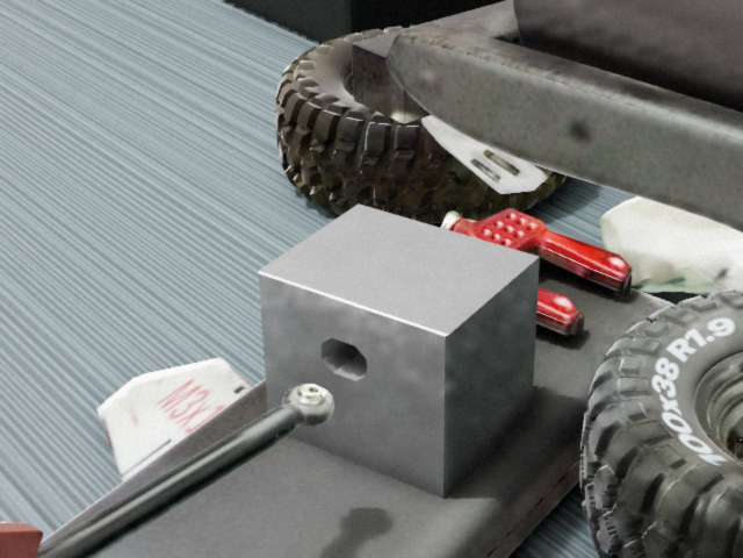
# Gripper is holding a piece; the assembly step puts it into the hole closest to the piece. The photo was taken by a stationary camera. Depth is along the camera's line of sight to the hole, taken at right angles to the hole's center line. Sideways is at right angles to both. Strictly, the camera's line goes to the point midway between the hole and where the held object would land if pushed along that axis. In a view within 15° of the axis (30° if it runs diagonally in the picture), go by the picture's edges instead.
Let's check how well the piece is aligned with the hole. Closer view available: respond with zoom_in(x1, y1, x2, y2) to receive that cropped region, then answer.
zoom_in(260, 250, 560, 550)
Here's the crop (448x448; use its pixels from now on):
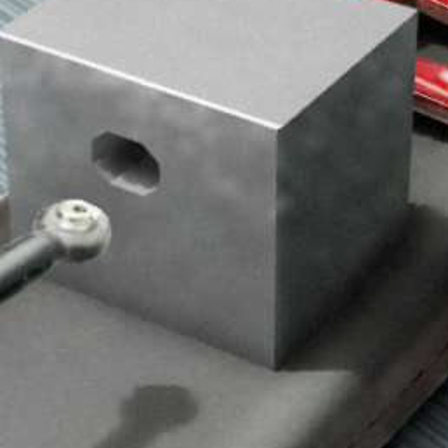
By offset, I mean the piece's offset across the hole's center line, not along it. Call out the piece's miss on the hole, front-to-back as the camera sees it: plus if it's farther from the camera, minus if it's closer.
-6.2 mm
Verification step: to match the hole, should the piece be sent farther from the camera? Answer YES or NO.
YES
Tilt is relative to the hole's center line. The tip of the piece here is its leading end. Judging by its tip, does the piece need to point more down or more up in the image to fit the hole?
up
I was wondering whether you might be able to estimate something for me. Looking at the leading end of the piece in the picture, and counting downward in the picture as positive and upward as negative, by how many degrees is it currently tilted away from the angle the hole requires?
+5°
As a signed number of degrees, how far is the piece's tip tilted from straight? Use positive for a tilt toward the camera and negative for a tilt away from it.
-6°
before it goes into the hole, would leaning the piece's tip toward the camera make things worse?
no
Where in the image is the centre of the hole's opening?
[125, 163]
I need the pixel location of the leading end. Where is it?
[94, 218]
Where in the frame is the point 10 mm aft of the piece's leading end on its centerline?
[47, 247]
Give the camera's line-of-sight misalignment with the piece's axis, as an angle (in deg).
43
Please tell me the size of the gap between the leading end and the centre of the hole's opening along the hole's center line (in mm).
15.8
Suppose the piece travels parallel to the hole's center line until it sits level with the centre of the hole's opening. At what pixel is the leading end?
[163, 161]
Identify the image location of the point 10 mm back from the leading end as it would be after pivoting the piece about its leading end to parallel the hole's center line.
[47, 256]
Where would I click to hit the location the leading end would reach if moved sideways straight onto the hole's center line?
[55, 219]
